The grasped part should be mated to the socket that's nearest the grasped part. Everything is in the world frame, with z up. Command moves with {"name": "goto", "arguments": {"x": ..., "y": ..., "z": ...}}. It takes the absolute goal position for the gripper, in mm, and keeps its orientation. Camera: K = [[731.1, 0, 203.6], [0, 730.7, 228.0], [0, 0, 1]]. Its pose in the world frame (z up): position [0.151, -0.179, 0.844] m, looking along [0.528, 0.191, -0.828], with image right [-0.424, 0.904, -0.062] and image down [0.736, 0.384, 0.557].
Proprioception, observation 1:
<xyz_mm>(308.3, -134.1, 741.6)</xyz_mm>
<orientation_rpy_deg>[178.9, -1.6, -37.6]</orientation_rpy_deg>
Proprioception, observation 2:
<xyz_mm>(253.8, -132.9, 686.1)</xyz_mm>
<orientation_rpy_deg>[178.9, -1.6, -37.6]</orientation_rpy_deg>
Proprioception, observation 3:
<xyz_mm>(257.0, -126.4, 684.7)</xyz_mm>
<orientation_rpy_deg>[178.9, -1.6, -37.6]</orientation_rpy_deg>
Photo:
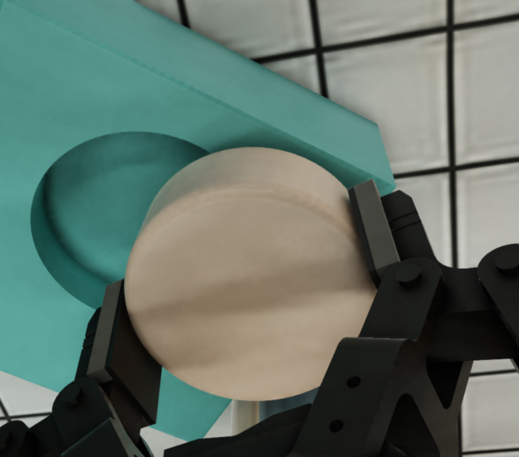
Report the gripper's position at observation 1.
(308.3, -134.1, 741.6)
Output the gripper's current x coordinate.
257.0
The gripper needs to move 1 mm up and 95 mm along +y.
{"name": "goto", "arguments": {"x": 257.0, "y": -31.4, "z": 685.7}}
